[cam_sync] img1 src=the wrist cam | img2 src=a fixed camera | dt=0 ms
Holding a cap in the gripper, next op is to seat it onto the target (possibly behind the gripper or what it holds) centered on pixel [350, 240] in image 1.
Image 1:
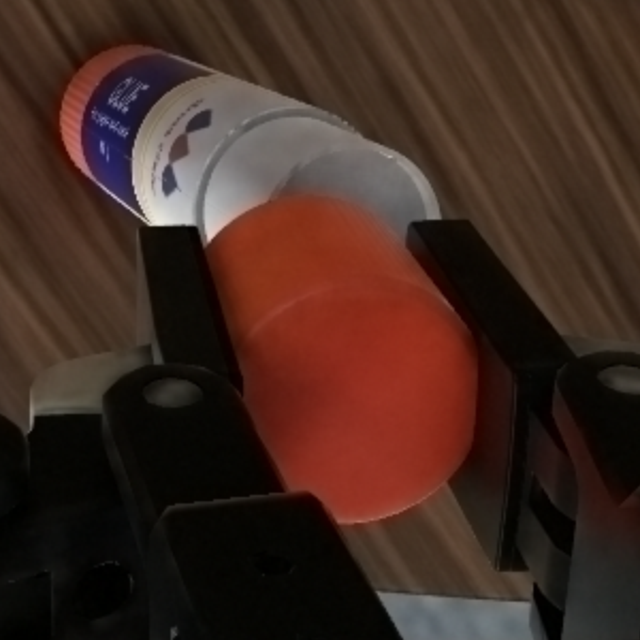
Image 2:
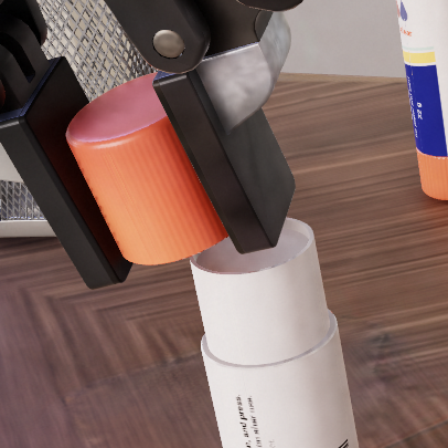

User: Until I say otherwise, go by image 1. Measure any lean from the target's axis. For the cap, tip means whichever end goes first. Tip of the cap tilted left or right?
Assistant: Right

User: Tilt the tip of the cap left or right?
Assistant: Left

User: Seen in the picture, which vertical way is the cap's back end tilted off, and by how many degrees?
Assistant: Down, 6.1°

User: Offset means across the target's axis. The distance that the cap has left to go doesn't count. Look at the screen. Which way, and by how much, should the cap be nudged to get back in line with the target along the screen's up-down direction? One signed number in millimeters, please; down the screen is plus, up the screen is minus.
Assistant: -5 mm

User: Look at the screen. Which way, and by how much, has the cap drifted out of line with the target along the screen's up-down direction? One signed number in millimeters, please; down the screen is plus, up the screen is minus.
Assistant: +5 mm

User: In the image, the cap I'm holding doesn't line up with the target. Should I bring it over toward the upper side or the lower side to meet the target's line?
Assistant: upper

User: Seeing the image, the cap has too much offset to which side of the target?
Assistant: The left
